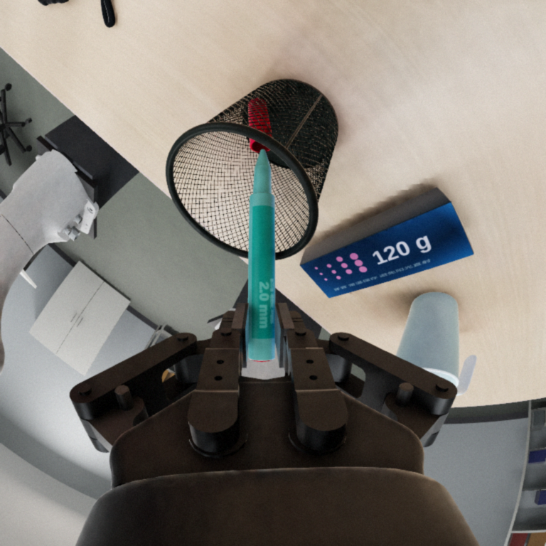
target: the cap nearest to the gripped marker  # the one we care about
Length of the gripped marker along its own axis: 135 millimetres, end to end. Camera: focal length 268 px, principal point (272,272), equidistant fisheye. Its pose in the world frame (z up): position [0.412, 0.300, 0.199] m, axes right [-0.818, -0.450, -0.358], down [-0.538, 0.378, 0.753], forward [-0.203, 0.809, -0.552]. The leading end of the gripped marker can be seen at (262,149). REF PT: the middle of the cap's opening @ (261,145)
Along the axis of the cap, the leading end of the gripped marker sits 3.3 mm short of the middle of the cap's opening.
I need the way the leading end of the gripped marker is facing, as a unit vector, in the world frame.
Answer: [0.52, -0.29, -0.80]
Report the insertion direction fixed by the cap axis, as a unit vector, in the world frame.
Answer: [0.57, -0.16, -0.80]
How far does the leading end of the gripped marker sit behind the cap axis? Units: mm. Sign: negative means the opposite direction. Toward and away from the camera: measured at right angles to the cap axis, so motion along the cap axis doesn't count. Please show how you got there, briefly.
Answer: Leading end at (262,149), cap at (261,145)
Gap along the axis ≈ 3.3 mm
Pushed straight in, it lands at (262,146)
Its miss has a component of 0.4 px away from the viewer
Scale that way ≈ 0.89 px/mm
Offset = 0.4 / 0.89 = 0.4 mm
Answer: 0.4
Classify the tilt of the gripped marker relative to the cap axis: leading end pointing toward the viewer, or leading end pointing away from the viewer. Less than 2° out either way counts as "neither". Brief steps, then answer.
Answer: If it were straight, the gripped marker would be seen about 52° from end-on
It's seen about 58° from end-on
Its back end leans 58 - 52 = 6° away from the viewer, so its leading end points toward the viewer
Answer: Toward
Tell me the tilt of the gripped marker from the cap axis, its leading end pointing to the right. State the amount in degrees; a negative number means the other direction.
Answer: 6
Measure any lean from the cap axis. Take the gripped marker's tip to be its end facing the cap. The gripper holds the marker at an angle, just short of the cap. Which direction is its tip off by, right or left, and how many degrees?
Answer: Right, 6 degrees
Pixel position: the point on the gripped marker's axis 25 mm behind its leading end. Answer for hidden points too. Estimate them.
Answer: (262,182)
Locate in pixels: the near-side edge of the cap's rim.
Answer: (261,139)
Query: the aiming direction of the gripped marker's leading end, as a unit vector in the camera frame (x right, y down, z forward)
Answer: [0.00, -0.99, 0.10]
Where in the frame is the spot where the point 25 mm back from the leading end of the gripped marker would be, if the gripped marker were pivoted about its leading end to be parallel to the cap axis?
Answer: (266,180)
